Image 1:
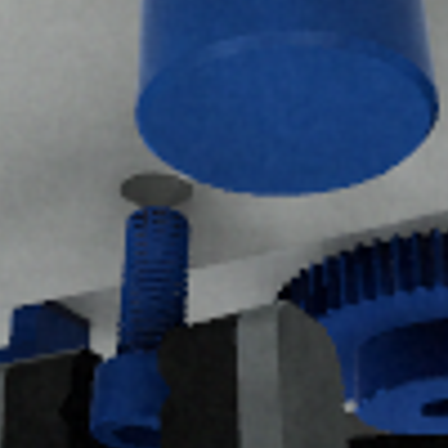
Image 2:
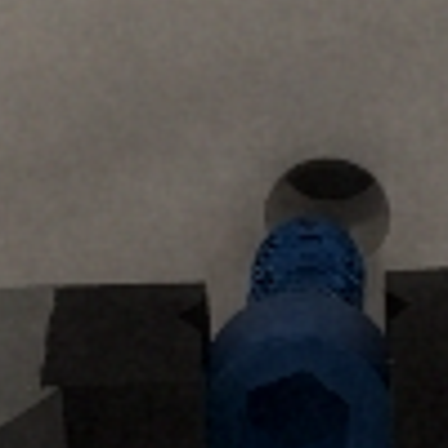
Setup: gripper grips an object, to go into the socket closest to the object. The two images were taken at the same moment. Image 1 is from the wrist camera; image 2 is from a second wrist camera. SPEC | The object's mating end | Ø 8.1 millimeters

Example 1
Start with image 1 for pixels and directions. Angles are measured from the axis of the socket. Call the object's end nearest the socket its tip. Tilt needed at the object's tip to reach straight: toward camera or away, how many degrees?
Toward, 2.7°
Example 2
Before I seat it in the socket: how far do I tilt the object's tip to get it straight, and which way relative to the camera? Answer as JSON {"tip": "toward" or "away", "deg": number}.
{"tip": "toward", "deg": 2.7}
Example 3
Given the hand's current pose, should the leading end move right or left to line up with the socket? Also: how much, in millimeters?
left, 0.4 mm
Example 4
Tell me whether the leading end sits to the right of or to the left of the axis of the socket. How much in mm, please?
right, 0.4 mm
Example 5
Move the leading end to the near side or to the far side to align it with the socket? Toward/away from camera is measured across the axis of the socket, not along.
near side
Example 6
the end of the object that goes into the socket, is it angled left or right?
right
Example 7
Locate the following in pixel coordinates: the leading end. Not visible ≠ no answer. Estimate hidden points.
(158, 222)
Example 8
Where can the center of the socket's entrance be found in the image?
(156, 191)
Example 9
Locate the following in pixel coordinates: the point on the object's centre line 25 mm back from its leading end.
(147, 410)
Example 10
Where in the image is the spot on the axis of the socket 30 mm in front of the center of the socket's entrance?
(149, 425)
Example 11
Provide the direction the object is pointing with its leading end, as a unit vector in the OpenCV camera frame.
[0.07, -0.82, 0.57]
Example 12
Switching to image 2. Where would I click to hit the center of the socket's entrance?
(327, 216)
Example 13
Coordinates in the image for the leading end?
(309, 269)
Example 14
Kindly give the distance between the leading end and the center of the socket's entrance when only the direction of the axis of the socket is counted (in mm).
2.6 mm
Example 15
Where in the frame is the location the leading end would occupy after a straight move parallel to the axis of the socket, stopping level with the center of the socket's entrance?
(310, 255)
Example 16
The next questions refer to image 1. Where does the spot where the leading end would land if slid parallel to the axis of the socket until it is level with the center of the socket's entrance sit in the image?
(159, 204)
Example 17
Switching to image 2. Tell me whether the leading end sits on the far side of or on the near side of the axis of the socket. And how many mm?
far side, 3.2 mm
